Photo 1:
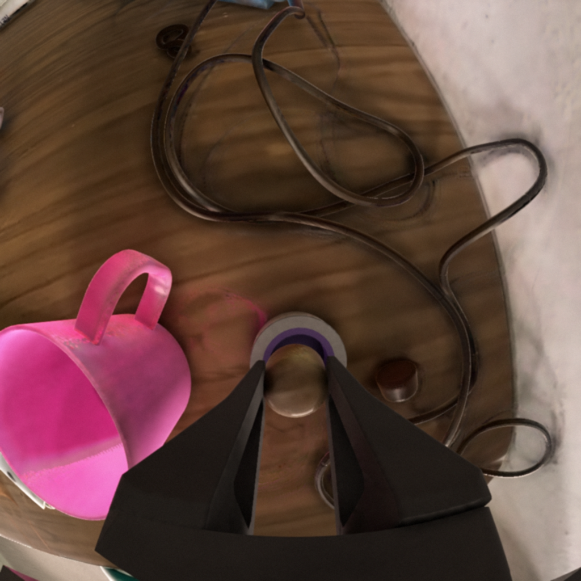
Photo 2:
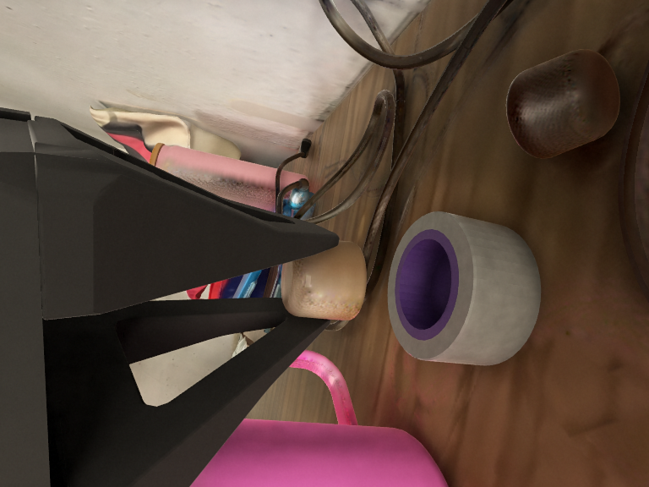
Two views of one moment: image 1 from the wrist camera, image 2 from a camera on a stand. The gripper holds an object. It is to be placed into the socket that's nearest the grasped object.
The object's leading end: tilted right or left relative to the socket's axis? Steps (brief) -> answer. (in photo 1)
Leading end at [294, 372]
20 mm back along its center line: [295, 389]
If it were straight, that would be at [298, 387]
The difference has a component of 3.4 px left
At about 2.71 px/mm, that's 3.4 / 2.71 = 1.3 mm
Its back end leans asin(1.3 / 20) = 4° that way, so its leading end points right
Answer: right
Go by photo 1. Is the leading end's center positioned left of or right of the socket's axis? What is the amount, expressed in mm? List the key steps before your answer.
Leading end at [294, 372], socket at [299, 364]
Gap along the axis ≈ 24.4 mm
Pushed straight in, it lands at [291, 358]
Its miss has a component of 7.6 px left
Scale that way ≈ 1.93 px/mm
Offset = 7.6 / 1.93 = 3.9 mm
Answer: 3.9 mm left
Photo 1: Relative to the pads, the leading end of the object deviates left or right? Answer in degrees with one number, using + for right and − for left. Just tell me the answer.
0
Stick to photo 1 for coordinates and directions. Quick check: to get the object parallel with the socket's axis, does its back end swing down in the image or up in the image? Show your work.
Leading end at [294, 372]
20 mm back along its center line: [295, 389]
If it were straight, that would be at [298, 387]
The difference has a component of 2.2 px down in the image
At about 2.51 px/mm, that's 2.2 / 2.51 = 0.9 mm
Its back end leans asin(0.9 / 20) = 3° that way, so its leading end points up in the image
Answer: up
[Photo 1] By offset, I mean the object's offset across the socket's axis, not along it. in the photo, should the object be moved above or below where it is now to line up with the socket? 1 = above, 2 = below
2
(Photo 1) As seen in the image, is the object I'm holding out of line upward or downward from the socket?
upward
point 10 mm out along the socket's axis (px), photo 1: [300, 369]
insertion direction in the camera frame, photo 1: [-0.06, -0.01, 1.00]
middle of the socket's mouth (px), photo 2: [422, 283]
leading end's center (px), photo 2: [352, 280]
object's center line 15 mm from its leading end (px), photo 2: [309, 277]
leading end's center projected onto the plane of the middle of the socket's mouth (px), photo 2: [415, 290]
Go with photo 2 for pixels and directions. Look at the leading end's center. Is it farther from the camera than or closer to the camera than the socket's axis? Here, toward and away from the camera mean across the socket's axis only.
farther
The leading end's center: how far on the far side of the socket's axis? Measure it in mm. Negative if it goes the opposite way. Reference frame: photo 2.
4.0
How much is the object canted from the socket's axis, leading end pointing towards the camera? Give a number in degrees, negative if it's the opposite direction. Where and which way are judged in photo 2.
-1
